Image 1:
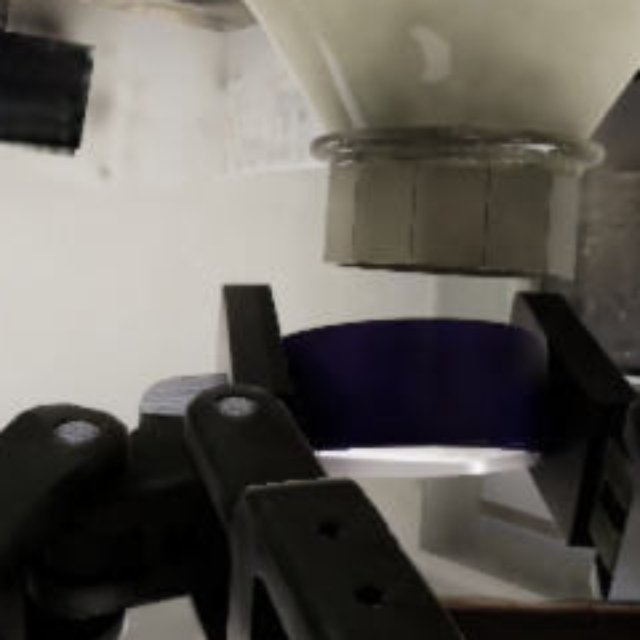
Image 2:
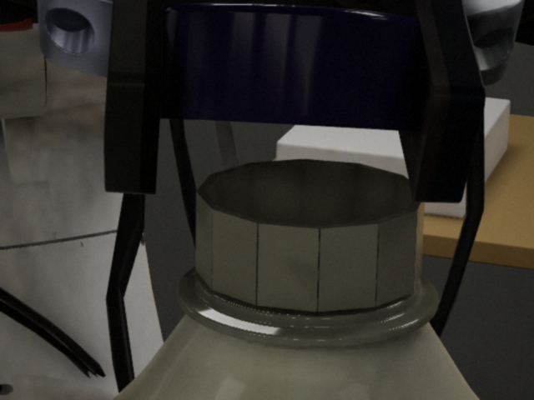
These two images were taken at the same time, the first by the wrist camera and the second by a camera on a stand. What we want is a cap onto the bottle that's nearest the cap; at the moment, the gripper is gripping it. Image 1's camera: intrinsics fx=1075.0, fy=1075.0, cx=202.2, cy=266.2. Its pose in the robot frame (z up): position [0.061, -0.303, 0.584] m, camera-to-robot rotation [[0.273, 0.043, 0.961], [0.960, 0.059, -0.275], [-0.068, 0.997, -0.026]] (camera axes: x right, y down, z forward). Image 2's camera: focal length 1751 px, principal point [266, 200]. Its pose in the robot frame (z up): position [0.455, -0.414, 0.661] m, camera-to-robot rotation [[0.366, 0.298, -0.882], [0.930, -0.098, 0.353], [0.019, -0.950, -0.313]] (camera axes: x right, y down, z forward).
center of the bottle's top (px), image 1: [446, 271]
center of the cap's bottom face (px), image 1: [401, 347]
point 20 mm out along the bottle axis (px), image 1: [437, 410]
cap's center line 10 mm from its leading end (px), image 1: [403, 415]
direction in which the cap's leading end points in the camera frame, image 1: [0.02, -0.96, 0.29]
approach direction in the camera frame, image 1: [0.07, -1.00, 0.03]
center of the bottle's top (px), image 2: [311, 191]
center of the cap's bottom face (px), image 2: [283, 126]
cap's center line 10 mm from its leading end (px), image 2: [285, 59]
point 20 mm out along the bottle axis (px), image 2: [315, 65]
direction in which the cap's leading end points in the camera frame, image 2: [-0.04, 1.00, 0.05]
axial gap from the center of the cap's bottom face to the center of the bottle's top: 11.5 mm
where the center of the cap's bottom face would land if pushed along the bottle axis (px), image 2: [281, 199]
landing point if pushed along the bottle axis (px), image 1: [406, 269]
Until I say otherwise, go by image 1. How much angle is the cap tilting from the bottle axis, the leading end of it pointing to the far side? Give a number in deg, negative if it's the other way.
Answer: 14
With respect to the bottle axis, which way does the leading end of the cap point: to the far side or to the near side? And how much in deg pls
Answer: far side, 14°
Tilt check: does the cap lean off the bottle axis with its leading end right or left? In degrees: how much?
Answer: left, 6°
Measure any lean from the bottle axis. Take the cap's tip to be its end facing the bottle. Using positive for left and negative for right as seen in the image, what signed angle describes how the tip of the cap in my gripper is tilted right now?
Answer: 6°
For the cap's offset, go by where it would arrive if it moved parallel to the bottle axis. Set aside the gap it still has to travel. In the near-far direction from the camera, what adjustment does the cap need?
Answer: Move it nearer the camera.
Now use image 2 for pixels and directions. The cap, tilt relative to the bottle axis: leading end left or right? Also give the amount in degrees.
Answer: left, 1°
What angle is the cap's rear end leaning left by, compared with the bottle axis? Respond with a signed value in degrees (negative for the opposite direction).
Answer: -1
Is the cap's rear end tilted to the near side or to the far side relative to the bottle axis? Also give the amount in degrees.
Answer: far side, 15°
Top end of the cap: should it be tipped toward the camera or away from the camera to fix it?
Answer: toward
